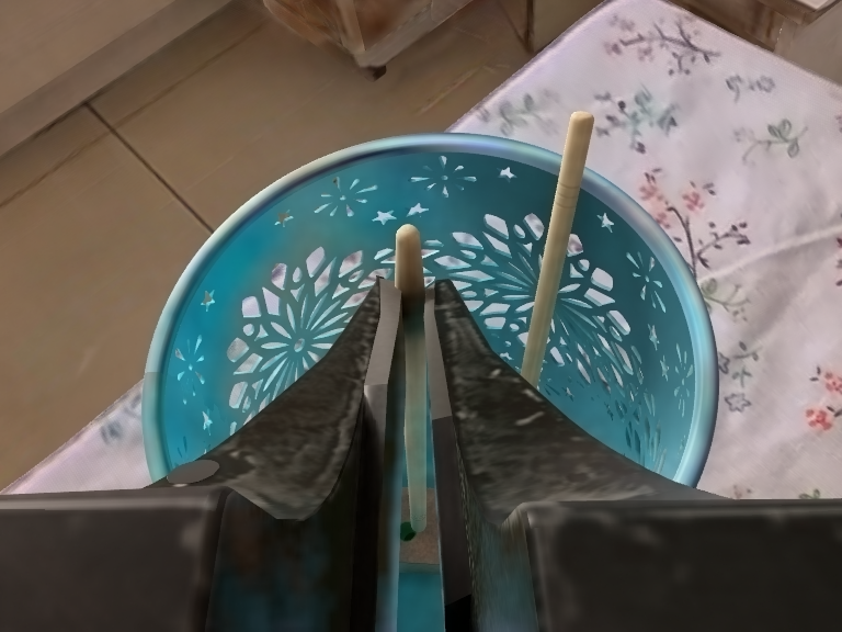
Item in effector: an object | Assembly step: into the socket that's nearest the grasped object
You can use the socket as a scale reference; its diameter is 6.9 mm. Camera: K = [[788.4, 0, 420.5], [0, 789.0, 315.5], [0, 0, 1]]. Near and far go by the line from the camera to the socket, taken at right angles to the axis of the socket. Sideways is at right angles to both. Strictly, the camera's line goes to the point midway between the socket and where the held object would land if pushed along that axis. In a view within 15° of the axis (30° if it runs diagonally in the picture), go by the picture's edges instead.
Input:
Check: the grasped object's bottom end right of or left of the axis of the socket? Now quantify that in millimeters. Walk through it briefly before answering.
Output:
Lower end at (418, 525), socket at (406, 531)
Gap along the axis ≈ 5.7 mm
Pushed straight in, it lands at (420, 529)
Its miss has a component of 13.5 px right
Scale that way ≈ 2.69 px/mm
Offset = 13.5 / 2.69 = 5.0 mm
Answer: right, 5.0 mm

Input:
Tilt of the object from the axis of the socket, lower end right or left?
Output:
left

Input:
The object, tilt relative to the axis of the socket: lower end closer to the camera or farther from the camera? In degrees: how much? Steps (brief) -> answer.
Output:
Lower end at (418, 525)
50 mm back along its center line: (417, 486)
If it were straight, that would be at (396, 482)
The difference has a component of 13.9 px closer to the camera
At about 3.04 px/mm, that's 13.9 / 3.04 = 4.6 mm
Its top leans asin(4.6 / 50) = 5° that way, so its lower end points farther from the camera
Answer: farther, 5°
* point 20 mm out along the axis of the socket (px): (397, 516)
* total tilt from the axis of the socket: 8°
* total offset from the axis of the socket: 5.4 mm
